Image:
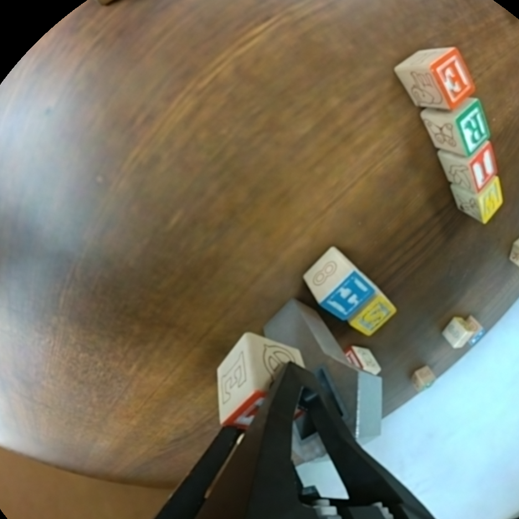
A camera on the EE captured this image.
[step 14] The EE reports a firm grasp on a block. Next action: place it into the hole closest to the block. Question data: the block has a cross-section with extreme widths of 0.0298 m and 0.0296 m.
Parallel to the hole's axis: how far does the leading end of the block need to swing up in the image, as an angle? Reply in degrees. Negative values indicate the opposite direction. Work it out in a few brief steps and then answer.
Leading end at (289, 392)
20 mm back along its center line: (252, 383)
If it were straight, that would be at (255, 384)
The difference has a component of 0.5 px up in the image
At about 2.31 px/mm, that's 0.5 / 2.31 = 0.2 mm
Its back end leans asin(0.2 / 20) = 1° that way, so its leading end points down in the image
=> 1
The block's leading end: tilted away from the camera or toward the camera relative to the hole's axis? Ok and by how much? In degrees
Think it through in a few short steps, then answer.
If it were straight, the block would be seen about 45° from end-on
It's seen about 53° from end-on
Its back end leans 53 - 45 = 8° away from the camera, so its leading end points toward the camera
=> 8° toward
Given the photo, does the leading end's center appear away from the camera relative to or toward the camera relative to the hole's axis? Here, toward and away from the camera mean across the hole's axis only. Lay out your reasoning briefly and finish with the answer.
Leading end at (289, 392), hole at (311, 405)
Gap along the axis ≈ 24.2 mm
Pushed straight in, it lands at (320, 397)
Its miss has a component of 7.3 px toward the camera
Scale that way ≈ 1.43 px/mm
Offset = 7.3 / 1.43 = 5.1 mm
=> toward
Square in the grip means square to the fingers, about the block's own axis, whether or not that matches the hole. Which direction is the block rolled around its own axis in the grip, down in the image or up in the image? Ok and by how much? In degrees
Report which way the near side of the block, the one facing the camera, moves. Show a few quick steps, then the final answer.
Across its leading end, its midline runs from (282, 367) to (296, 419)
Square in the fingers, that would run from (283, 367) to (296, 419)
So it's rolled about 1° up in the image
=> 1° up
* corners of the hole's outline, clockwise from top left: (286, 395), (322, 367), (343, 415), (301, 440)
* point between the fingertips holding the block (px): (275, 390)
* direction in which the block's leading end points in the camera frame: [0.78, 0.38, 0.50]
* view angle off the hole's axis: 40°
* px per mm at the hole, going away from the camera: 1.4
